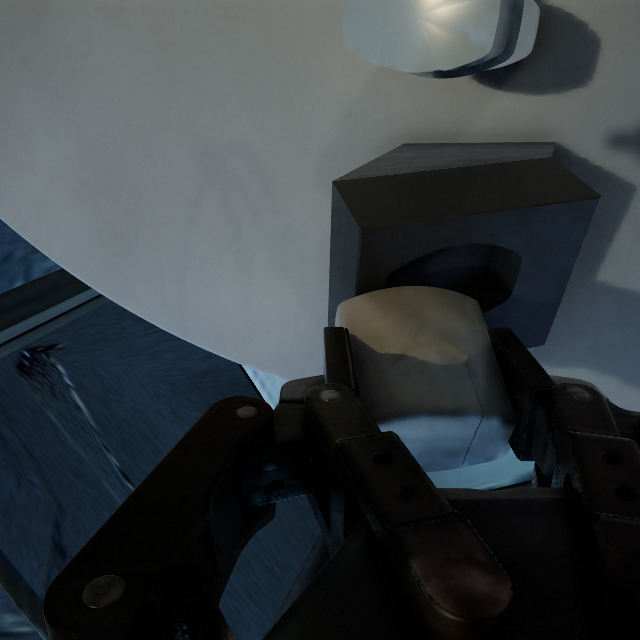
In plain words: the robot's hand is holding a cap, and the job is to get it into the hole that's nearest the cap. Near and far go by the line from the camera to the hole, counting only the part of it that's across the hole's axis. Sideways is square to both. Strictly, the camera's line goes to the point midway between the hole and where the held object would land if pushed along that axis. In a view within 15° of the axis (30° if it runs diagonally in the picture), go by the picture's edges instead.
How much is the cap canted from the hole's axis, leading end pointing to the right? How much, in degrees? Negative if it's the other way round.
13.4
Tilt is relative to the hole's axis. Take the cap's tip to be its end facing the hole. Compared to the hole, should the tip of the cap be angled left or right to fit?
Left.
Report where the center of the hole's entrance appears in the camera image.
[451, 287]
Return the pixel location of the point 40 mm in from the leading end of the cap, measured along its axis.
[427, 428]
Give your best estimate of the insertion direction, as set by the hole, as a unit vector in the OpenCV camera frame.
[-0.25, -0.64, 0.73]
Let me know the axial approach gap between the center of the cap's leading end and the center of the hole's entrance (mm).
6 mm
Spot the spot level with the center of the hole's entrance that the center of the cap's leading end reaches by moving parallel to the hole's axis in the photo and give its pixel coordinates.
[399, 308]
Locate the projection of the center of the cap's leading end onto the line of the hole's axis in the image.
[459, 298]
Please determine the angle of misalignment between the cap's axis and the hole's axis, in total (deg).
13.5 deg
